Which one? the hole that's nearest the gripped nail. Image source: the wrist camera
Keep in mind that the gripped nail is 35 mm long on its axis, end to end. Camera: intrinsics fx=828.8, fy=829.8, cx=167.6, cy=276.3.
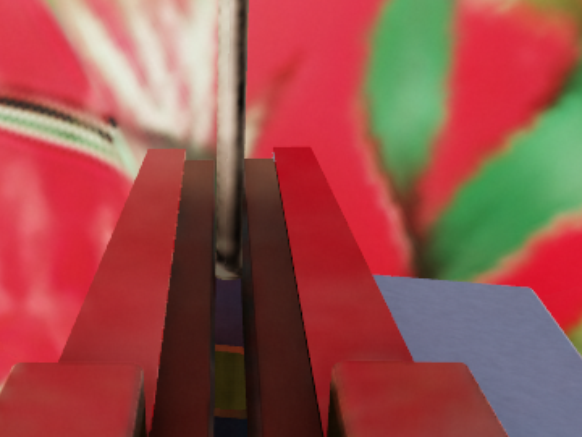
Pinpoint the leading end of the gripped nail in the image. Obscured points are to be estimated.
(228, 269)
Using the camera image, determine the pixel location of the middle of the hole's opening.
(224, 378)
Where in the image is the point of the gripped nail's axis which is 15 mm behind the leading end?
(231, 131)
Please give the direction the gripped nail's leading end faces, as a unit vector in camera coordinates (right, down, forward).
[0.02, 0.84, 0.54]
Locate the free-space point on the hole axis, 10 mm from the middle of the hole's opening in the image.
(235, 287)
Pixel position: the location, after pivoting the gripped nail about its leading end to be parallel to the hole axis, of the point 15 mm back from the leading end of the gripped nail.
(243, 126)
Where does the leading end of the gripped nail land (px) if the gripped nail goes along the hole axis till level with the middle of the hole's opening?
(221, 335)
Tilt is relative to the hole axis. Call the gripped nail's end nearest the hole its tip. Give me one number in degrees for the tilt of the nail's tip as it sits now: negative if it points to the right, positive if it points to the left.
-4.3°
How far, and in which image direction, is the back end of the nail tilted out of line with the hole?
4.3° to the left
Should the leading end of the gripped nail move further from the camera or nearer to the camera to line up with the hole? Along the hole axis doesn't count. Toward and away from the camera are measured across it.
nearer
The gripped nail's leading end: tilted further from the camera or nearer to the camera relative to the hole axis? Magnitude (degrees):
further, 6.5 degrees
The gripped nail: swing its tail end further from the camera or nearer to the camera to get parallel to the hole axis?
further
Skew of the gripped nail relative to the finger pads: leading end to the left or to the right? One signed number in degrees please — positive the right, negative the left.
-0.6
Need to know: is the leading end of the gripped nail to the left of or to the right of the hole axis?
left
